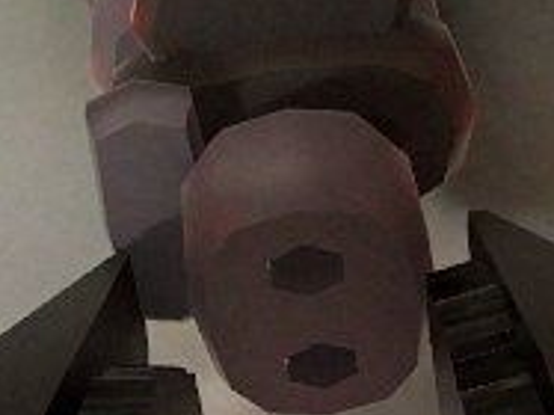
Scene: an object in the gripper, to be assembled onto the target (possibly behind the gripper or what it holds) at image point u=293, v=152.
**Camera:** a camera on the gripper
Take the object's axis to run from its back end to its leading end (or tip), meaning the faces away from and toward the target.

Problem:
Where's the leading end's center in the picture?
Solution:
(303, 218)
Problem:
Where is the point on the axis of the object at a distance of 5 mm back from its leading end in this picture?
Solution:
(311, 288)
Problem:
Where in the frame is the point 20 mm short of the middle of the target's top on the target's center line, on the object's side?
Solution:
(320, 393)
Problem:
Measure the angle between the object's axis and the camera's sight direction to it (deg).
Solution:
51 degrees
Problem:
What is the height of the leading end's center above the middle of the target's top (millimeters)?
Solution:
2.6 mm
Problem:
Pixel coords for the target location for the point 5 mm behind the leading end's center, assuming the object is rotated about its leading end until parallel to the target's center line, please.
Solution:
(310, 274)
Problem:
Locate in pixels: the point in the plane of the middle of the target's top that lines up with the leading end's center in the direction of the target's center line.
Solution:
(300, 192)
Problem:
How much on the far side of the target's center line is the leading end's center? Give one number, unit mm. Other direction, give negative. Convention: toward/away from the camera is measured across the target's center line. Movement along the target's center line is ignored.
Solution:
2.9
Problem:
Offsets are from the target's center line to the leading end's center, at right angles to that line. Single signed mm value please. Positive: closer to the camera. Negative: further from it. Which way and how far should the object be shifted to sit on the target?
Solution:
2.9
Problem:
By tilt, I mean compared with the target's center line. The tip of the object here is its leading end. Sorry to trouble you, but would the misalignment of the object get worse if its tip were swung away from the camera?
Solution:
No
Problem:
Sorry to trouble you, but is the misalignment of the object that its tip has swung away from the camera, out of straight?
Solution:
No
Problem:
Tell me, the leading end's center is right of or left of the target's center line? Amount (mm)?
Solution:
right, 0.1 mm
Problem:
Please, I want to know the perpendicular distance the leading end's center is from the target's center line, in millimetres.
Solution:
2.9 mm
